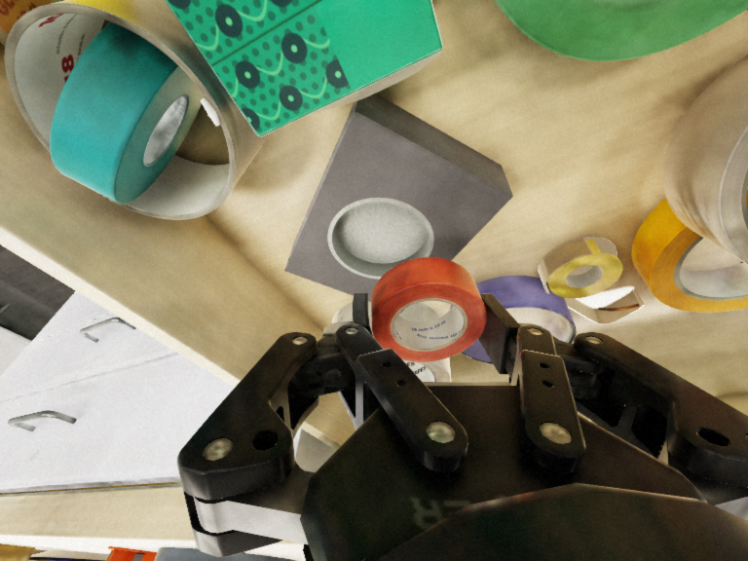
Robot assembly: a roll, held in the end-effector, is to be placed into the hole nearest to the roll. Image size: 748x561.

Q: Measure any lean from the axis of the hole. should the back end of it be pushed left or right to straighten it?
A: left
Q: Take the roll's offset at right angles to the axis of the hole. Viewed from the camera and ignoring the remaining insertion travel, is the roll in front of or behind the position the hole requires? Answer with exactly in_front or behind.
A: behind
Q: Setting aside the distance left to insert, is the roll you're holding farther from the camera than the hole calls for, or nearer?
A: Farther
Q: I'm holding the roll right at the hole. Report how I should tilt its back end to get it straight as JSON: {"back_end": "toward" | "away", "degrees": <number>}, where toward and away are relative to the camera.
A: {"back_end": "away", "degrees": 8.5}
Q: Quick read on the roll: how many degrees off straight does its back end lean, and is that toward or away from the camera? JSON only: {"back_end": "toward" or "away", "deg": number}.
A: {"back_end": "toward", "deg": 8.5}
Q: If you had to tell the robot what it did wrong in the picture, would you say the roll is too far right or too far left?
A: I'd say it's too far right.
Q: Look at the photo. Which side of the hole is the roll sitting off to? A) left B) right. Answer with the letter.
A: B
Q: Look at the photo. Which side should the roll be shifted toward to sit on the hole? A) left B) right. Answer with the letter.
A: A
